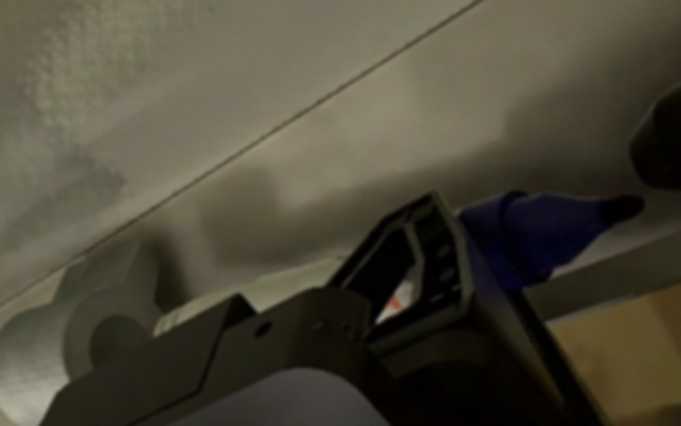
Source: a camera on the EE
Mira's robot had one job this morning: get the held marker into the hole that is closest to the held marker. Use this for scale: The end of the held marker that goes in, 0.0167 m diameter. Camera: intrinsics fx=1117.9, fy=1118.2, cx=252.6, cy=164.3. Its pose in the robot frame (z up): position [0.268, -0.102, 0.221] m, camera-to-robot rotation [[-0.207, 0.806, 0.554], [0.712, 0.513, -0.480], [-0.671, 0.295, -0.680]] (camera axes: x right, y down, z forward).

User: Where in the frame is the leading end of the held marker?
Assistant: [174, 340]
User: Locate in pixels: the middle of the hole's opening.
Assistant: [121, 351]
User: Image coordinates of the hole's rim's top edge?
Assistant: [114, 314]
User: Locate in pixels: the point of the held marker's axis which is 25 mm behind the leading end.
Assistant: [240, 320]
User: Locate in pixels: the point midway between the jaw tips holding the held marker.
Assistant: [441, 255]
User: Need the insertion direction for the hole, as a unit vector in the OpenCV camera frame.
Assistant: [-0.64, 0.24, 0.73]
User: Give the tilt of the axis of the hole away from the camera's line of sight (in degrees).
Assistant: 34
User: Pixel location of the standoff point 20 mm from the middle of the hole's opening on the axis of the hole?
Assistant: [167, 341]
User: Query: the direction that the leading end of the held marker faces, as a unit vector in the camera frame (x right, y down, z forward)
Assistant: [-0.65, 0.29, 0.70]
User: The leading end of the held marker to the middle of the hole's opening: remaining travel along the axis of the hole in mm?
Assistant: 16.4 mm
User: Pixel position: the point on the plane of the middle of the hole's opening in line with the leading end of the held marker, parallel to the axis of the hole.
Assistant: [137, 348]
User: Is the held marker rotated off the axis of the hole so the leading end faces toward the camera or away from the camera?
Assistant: Toward
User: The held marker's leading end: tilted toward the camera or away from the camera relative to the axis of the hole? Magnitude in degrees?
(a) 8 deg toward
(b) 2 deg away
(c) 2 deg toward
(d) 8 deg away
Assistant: c
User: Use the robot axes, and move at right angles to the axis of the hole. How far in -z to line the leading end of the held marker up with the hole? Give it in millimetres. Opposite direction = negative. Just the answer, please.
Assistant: -4.8
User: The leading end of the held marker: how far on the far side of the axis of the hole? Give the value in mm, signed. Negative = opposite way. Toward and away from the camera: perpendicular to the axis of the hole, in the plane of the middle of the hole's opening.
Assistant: +4.9
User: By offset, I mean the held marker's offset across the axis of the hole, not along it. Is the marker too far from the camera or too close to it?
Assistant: Too far from the camera, by 4.9 mm.
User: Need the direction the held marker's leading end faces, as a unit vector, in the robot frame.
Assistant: [0.76, -0.65, 0.05]
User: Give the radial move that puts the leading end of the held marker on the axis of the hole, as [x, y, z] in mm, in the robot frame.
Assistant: [-0.8, -0.9, 4.8]
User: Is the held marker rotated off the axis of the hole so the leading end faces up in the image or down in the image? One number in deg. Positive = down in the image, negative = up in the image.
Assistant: +3
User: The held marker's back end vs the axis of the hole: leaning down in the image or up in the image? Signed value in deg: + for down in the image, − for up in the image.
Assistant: -3
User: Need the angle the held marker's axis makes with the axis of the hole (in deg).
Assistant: 3
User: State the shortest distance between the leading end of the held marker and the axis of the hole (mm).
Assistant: 4.9
